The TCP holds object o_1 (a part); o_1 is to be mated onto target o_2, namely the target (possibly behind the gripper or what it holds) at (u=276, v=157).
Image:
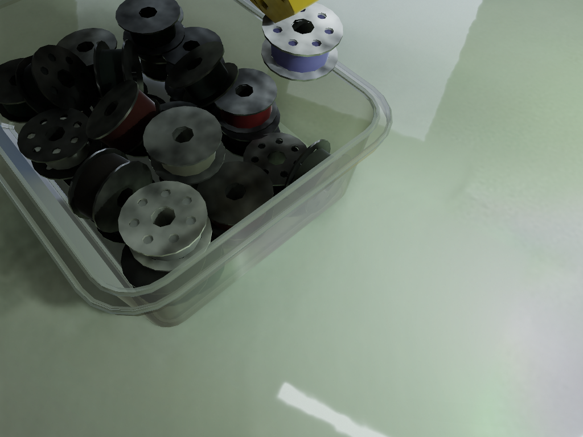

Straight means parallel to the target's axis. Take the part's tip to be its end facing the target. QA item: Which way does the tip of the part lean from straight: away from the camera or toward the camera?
The tip leans 3° away from the camera.
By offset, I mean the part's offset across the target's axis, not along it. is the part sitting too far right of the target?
yes
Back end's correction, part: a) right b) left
b
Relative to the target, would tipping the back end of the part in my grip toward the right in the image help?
No
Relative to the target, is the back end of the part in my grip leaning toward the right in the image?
Yes
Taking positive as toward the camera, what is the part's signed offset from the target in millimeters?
-13.4 mm
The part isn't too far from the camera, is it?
Yes, it is.
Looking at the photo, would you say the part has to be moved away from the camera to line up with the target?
No
